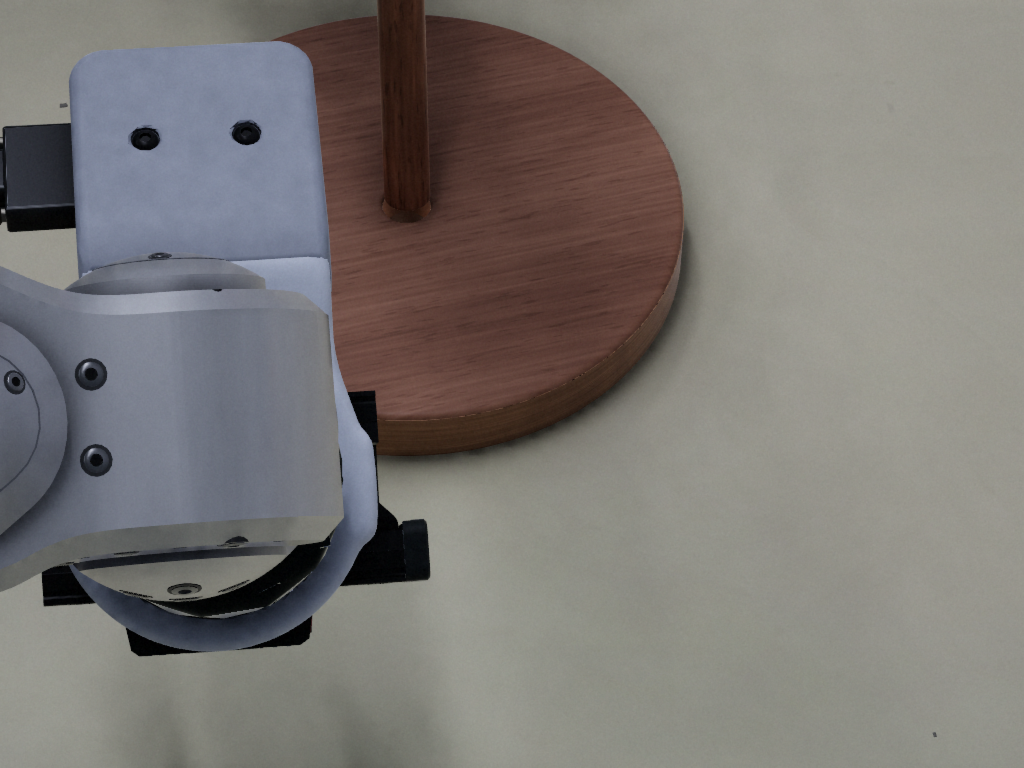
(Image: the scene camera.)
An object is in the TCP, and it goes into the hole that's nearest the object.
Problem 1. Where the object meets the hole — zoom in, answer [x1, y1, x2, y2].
[290, 60, 510, 280]
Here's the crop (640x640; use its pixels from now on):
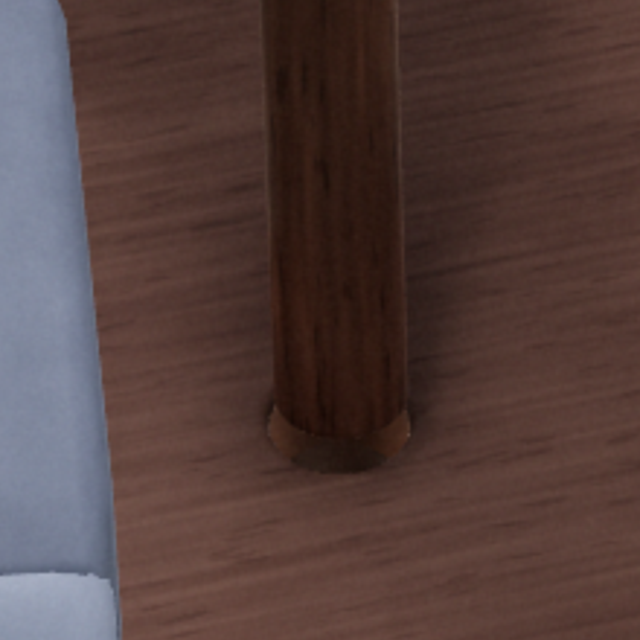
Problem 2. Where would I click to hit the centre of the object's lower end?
(341, 402)
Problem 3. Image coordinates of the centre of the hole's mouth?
(339, 418)
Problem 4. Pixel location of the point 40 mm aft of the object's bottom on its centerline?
(328, 30)
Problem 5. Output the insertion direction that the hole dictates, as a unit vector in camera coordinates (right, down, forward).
[-0.02, 0.65, 0.76]
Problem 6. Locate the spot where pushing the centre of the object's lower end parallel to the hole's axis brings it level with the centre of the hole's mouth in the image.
(341, 432)
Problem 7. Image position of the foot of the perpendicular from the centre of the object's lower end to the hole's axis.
(339, 388)
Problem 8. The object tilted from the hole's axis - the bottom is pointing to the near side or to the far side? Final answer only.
near side
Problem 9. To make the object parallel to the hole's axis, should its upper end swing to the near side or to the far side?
near side
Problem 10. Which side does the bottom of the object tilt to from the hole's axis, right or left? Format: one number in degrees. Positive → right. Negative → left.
1.4
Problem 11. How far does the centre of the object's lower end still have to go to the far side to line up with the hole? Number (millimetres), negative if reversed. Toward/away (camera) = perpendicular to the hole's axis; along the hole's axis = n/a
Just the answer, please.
1.7
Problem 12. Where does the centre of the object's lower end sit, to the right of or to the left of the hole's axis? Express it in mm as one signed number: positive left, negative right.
-0.2
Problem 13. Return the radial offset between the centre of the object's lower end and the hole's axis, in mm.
1.7 mm
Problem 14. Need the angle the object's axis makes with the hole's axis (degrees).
10.4°
